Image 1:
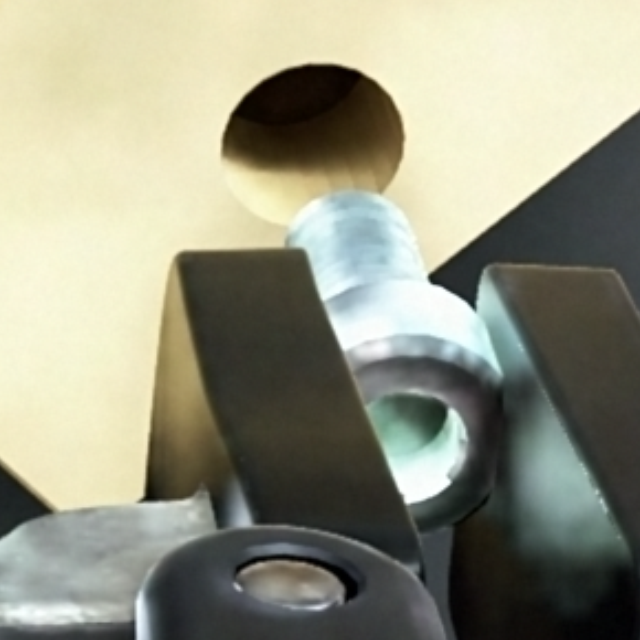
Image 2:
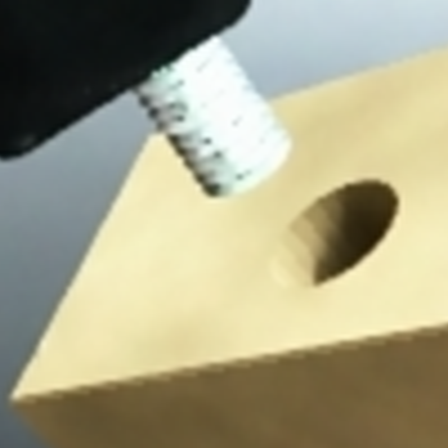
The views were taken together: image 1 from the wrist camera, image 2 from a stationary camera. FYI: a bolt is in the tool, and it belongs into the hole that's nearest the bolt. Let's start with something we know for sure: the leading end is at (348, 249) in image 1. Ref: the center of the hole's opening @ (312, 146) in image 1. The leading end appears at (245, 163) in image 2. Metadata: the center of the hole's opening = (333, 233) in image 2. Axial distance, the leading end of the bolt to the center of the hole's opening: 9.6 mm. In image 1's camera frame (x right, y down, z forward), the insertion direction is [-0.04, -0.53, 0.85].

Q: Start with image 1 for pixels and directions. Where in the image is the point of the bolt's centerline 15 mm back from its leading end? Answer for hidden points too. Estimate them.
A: (381, 367)

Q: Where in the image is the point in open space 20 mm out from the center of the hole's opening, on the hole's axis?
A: (362, 314)

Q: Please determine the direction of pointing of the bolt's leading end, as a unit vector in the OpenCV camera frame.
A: [-0.01, -0.46, 0.89]

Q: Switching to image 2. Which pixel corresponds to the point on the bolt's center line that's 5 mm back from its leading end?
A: (209, 112)

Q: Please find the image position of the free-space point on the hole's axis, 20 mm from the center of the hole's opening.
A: (177, 45)

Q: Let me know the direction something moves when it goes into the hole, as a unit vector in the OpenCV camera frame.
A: [0.64, 0.72, 0.27]

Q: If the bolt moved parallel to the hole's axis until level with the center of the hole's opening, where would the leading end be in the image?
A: (319, 252)

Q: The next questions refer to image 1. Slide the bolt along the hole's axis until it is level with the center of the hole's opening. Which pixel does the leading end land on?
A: (325, 171)

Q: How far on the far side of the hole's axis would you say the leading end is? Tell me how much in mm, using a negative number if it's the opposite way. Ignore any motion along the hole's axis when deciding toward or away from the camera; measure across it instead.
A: 1.9

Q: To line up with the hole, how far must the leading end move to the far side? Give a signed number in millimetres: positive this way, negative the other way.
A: -1.9

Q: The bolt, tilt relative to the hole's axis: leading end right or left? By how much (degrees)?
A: 0°

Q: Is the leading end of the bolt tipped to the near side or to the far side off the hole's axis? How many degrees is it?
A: 5° to the far side

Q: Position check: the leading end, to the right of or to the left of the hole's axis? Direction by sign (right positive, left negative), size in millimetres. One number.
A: 0.3

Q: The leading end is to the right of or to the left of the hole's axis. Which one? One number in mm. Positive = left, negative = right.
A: -0.3

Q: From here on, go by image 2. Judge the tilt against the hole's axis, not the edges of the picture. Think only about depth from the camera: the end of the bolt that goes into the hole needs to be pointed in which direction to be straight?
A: Away from the camera

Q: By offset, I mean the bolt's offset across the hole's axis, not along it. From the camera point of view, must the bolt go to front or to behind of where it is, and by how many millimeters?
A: To behind, 1.0 mm

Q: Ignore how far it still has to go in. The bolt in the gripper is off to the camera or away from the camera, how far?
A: To the camera, 1.0 mm.
